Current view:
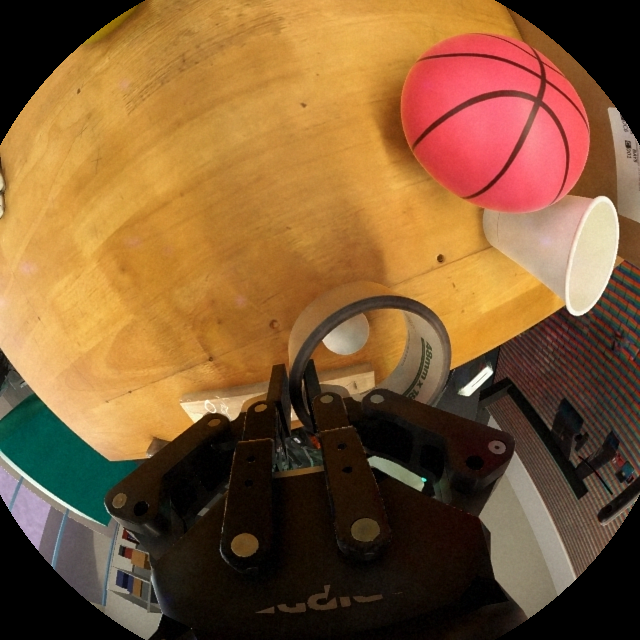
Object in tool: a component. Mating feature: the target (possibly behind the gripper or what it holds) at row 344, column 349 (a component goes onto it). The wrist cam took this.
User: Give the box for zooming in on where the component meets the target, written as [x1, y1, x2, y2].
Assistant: [260, 270, 440, 450]
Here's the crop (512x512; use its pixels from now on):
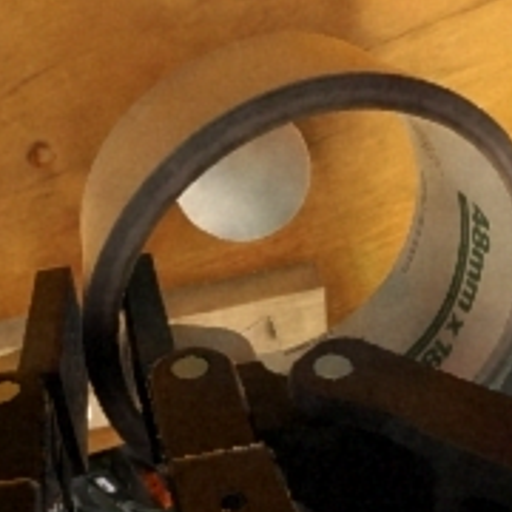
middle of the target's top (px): [254, 211]
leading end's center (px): [272, 220]
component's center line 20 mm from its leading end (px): [297, 256]
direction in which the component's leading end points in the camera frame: [-0.14, -0.29, 0.95]
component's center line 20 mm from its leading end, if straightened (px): [292, 275]
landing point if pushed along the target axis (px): [261, 187]

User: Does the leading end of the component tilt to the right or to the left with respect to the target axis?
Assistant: left

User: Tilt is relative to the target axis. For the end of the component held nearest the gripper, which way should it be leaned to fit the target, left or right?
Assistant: left

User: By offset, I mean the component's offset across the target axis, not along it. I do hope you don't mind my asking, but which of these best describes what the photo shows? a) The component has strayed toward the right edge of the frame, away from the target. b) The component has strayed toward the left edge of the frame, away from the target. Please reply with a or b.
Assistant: a

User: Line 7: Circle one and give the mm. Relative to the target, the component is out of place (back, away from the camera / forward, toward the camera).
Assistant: Forward, toward the camera, 6.6 mm

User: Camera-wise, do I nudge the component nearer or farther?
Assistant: farther

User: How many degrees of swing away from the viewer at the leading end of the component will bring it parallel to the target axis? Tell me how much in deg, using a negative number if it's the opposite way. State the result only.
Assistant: -13

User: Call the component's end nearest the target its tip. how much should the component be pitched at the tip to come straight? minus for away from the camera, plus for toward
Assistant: +13°
